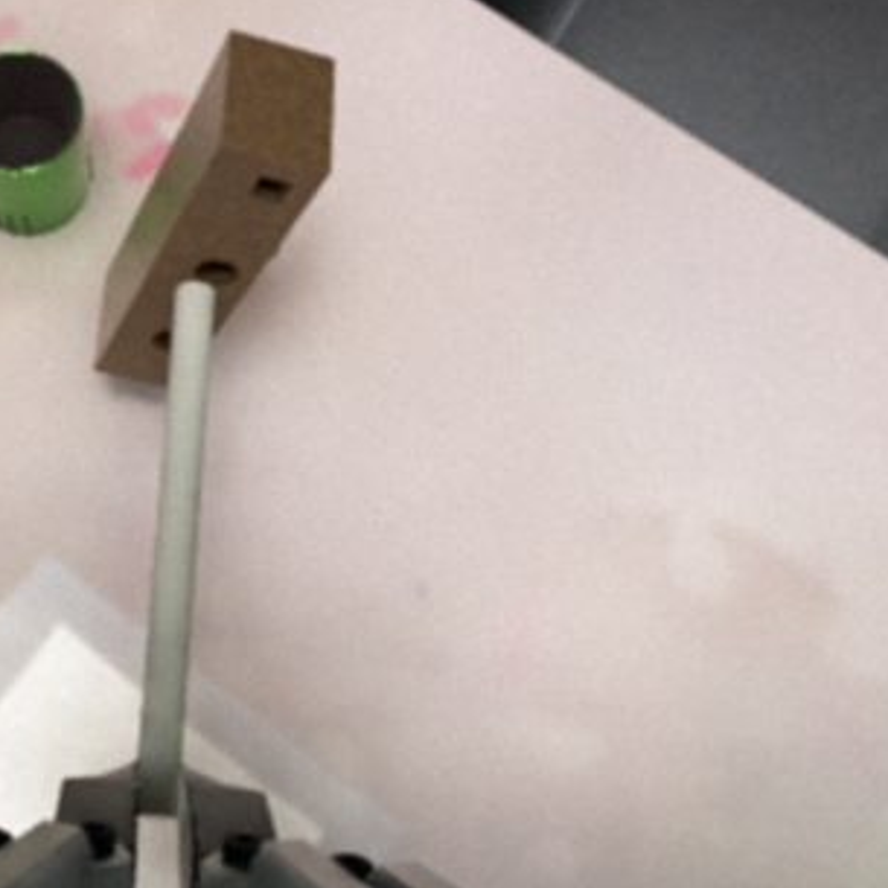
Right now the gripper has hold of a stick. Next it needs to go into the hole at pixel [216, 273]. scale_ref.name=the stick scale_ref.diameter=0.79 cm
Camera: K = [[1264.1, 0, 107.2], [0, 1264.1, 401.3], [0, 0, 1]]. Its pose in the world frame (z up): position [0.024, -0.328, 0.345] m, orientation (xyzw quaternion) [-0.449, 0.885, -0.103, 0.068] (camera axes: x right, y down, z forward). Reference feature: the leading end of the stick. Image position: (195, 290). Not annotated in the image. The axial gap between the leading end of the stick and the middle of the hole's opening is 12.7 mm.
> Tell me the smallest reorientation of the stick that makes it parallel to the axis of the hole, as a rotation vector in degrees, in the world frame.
[3, 4, -1]
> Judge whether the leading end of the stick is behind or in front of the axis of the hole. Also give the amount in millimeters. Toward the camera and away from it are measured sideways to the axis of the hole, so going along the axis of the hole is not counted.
In front, 12 mm
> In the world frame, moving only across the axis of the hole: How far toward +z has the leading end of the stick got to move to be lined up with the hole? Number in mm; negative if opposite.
-12
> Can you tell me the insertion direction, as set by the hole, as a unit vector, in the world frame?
[0.72, -0.65, -0.24]
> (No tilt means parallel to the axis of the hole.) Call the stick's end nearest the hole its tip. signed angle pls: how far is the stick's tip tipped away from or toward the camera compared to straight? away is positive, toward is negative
-5°
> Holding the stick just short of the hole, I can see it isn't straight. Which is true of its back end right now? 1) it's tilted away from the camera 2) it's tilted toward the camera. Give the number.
1
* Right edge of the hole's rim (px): (238, 275)
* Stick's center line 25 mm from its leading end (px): (187, 401)
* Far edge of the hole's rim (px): (214, 285)
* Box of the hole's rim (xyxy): [193, 260, 238, 285]
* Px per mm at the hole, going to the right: 4.6
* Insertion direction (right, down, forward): [0.11, -0.88, 0.46]
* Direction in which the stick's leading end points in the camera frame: [0.09, -0.92, 0.39]
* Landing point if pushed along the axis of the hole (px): (200, 239)
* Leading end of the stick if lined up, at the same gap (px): (212, 322)
